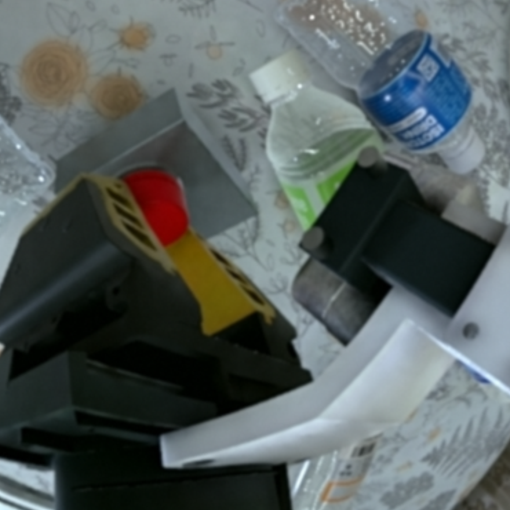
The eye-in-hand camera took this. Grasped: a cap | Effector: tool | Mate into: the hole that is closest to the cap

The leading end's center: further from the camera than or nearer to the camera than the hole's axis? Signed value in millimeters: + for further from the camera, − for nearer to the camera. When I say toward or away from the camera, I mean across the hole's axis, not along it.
-6.2

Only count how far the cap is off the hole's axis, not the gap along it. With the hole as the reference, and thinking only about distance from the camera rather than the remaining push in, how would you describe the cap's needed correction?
Further from the camera

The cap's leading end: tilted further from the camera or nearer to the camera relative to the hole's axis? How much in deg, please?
further, 4 degrees

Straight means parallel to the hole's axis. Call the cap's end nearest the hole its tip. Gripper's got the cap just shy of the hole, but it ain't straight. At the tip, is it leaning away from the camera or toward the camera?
Away
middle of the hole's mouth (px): (146, 192)
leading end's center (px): (146, 197)
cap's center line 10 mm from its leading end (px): (149, 215)
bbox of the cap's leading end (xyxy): [110, 170, 182, 222]
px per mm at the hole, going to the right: 2.3
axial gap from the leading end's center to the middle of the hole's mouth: 8.5 mm
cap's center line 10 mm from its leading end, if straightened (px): (149, 216)
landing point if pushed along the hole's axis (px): (144, 182)
